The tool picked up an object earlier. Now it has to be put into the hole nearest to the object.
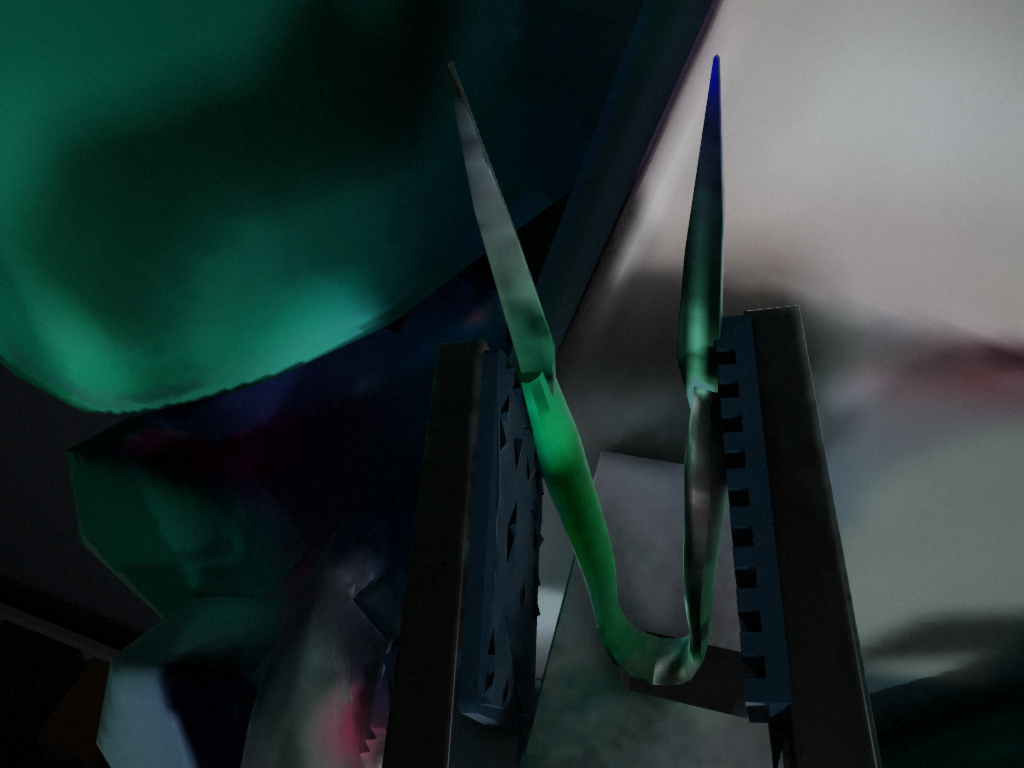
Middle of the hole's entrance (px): (688, 671)
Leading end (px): (658, 664)
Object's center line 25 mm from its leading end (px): (648, 592)
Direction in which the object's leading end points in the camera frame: [0.19, 0.72, 0.67]
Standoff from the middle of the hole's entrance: 1.9 mm
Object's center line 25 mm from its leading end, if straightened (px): (670, 590)
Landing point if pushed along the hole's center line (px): (658, 669)
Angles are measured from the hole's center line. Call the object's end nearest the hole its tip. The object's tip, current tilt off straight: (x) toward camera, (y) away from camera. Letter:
y
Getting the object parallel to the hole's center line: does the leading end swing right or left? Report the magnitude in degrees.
7.7° left
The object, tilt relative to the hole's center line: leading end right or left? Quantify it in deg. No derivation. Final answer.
7.7° right
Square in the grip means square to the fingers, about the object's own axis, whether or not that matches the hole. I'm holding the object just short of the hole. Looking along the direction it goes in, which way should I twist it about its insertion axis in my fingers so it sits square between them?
Counterclockwise
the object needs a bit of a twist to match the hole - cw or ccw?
ccw
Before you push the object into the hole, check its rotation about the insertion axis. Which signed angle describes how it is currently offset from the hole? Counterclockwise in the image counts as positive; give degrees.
-1.5°
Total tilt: 8.2°
